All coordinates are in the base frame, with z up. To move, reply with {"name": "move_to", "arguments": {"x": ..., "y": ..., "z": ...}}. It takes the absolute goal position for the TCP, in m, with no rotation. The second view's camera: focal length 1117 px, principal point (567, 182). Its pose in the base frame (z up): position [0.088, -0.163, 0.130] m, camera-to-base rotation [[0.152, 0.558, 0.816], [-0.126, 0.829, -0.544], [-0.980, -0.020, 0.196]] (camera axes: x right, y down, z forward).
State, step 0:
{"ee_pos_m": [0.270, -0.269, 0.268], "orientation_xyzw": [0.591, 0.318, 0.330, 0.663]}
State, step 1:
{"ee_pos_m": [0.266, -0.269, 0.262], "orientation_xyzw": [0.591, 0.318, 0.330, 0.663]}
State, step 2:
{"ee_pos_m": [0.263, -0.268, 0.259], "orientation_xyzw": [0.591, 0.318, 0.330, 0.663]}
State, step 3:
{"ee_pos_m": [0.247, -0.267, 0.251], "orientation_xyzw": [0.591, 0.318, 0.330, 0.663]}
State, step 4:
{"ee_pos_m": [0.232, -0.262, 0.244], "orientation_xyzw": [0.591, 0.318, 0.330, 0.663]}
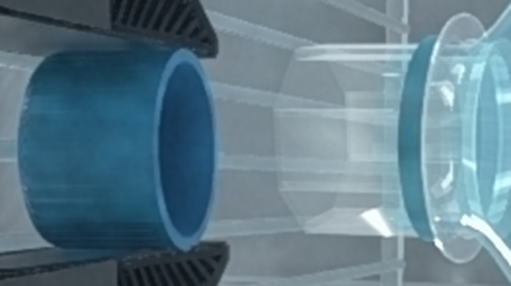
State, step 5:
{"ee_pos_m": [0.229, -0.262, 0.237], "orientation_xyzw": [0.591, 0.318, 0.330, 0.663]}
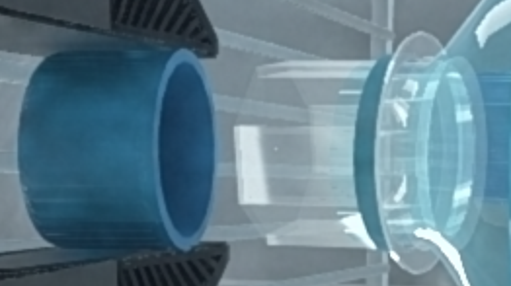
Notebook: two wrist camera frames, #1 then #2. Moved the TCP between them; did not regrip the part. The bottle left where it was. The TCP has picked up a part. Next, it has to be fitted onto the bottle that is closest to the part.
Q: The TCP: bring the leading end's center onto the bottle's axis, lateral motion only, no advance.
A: {"name": "move_to", "arguments": {"x": 0.216, "y": -0.253, "z": 0.237}}
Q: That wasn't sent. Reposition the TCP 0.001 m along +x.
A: {"name": "move_to", "arguments": {"x": 0.230, "y": -0.262, "z": 0.237}}
